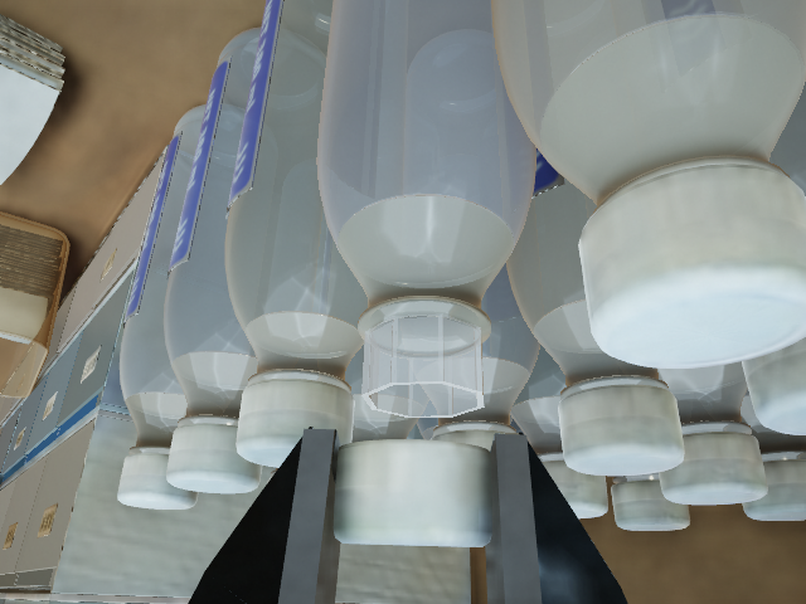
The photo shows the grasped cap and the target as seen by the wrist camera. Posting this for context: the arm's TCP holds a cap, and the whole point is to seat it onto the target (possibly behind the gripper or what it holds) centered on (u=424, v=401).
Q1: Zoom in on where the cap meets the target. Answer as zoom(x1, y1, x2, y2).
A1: zoom(250, 320, 510, 580)
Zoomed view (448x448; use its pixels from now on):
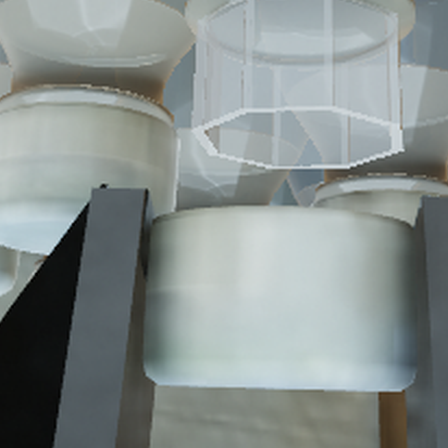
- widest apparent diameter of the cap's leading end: 269 px
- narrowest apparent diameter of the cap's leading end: 39 px
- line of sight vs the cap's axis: 81.9°
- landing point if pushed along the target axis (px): (283, 146)
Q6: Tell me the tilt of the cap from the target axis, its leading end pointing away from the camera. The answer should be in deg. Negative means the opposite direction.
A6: -4.6
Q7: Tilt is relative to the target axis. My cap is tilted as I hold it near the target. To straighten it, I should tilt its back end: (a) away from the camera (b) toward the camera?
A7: b
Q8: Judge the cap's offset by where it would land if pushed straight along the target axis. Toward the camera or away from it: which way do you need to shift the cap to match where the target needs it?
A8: Toward
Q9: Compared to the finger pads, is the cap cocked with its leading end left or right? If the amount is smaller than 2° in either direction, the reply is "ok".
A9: ok
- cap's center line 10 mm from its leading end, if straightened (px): (280, 312)
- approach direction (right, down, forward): [0.02, -0.89, 0.45]
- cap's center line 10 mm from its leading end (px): (280, 313)
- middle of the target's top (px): (299, 140)
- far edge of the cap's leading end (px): (282, 244)
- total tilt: 4.6°
